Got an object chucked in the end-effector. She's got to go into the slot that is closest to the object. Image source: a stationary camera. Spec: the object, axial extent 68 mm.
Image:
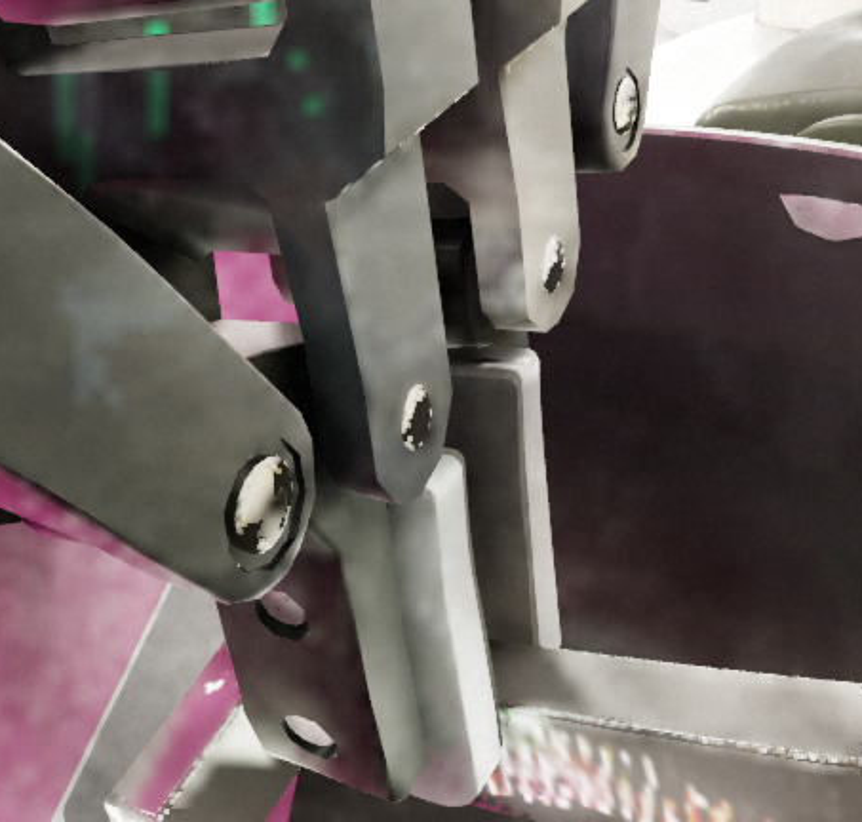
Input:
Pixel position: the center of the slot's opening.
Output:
x=181, y=647
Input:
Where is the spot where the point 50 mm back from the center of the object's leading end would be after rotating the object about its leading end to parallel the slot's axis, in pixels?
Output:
x=741, y=726
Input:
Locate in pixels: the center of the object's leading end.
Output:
x=257, y=656
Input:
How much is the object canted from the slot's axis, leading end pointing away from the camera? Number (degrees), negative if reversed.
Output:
20
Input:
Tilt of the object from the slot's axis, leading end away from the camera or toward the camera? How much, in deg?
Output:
away, 20 degrees
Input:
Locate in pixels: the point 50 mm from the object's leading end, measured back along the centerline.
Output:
x=716, y=726
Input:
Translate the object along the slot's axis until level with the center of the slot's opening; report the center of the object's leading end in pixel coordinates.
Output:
x=182, y=645
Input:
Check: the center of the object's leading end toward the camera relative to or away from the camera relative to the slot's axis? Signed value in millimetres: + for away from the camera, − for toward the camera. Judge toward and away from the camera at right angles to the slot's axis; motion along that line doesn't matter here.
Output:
0.3
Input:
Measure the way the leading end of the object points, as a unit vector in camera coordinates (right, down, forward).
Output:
[-0.71, 0.04, 0.70]
